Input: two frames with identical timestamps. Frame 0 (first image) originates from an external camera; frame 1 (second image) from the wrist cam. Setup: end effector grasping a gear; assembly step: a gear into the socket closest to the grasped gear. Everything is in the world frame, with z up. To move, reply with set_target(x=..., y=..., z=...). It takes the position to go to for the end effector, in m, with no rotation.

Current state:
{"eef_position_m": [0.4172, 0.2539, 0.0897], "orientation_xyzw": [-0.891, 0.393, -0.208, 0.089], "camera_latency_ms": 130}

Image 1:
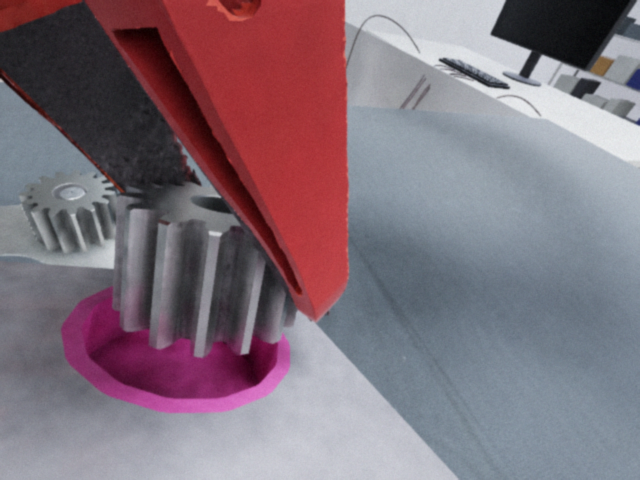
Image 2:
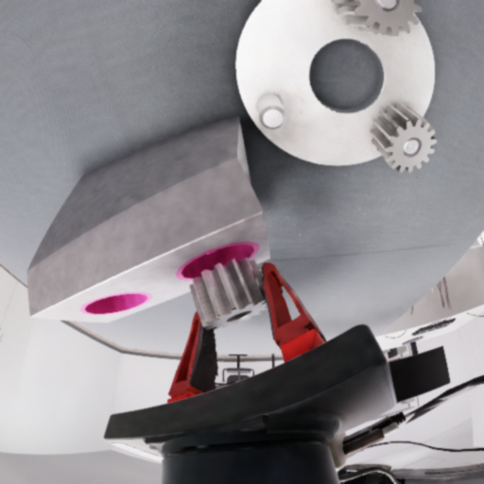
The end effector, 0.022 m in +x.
set_target(x=0.4392, y=0.2539, z=0.0897)
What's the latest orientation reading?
[-0.891, 0.393, -0.208, 0.089]
